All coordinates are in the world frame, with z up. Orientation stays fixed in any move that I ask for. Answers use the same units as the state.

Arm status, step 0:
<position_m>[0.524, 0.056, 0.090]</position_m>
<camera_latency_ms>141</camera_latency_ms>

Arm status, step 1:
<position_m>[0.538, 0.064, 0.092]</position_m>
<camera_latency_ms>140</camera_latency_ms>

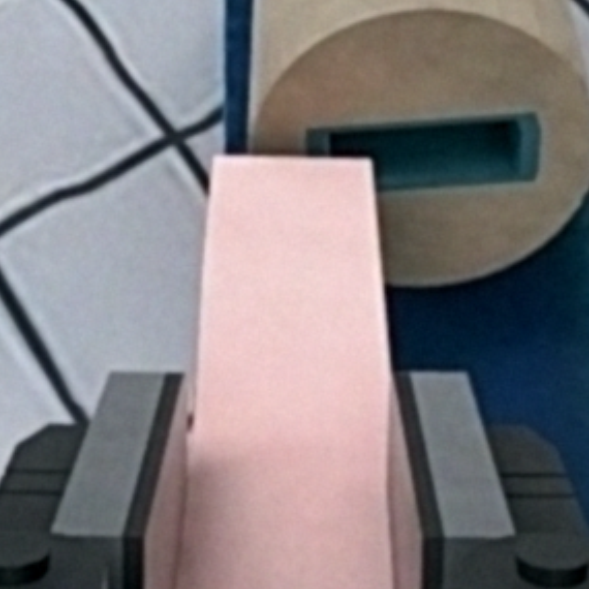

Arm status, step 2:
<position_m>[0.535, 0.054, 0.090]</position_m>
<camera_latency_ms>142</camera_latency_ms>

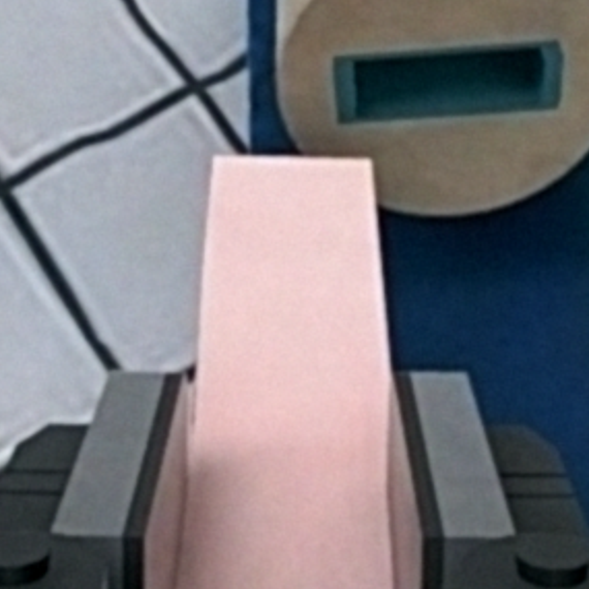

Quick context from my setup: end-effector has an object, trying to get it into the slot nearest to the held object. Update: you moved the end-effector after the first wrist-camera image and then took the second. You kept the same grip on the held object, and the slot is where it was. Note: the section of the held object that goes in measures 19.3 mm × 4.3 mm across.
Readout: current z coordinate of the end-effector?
0.090
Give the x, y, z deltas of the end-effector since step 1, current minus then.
[-0.003, -0.010, -0.002]
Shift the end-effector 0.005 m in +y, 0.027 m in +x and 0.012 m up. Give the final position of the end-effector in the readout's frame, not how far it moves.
[0.562, 0.059, 0.102]
